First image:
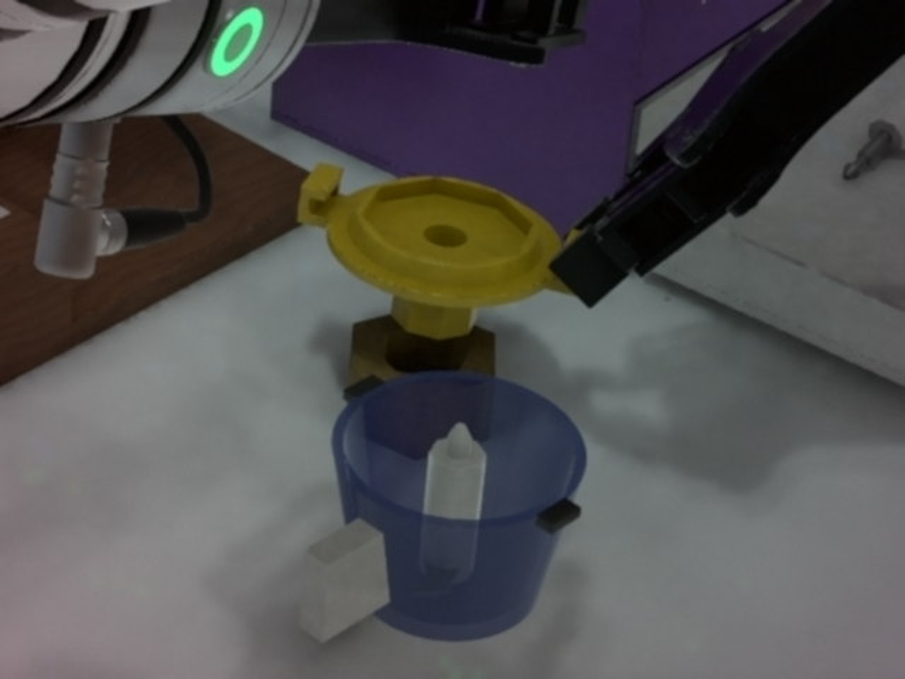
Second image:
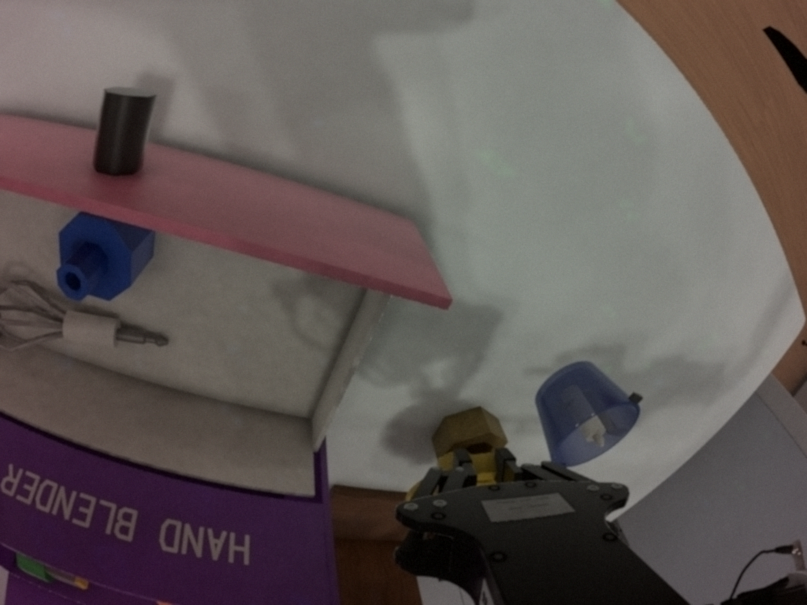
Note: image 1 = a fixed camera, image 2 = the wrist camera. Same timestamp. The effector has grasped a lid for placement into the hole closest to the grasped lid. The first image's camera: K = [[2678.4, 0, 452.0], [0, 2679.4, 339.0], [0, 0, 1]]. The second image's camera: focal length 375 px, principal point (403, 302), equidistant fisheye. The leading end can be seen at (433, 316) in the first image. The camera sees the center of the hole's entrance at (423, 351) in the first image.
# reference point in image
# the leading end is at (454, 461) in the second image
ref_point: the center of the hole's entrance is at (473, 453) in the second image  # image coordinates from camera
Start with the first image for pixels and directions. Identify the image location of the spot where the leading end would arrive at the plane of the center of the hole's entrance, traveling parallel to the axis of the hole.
(432, 325)
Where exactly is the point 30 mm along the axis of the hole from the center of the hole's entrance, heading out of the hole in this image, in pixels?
(431, 265)
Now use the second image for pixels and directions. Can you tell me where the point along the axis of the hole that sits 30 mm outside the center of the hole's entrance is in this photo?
(487, 492)
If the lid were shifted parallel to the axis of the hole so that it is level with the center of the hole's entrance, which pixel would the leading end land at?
(453, 457)
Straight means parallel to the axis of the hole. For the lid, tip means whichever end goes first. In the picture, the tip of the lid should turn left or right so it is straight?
left
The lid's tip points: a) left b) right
b
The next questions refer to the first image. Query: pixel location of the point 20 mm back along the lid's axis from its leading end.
(442, 258)
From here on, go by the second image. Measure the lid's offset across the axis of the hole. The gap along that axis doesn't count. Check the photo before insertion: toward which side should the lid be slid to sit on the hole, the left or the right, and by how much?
The right, 13.5 mm
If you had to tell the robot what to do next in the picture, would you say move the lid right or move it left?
I'd say move it right.
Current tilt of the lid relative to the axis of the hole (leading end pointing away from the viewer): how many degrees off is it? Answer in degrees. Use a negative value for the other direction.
+3
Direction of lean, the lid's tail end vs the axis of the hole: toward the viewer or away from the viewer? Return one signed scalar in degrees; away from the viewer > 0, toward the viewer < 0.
-3
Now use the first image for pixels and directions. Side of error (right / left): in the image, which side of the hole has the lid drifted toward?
Right
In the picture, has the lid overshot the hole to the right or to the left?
It has overshot to the right.
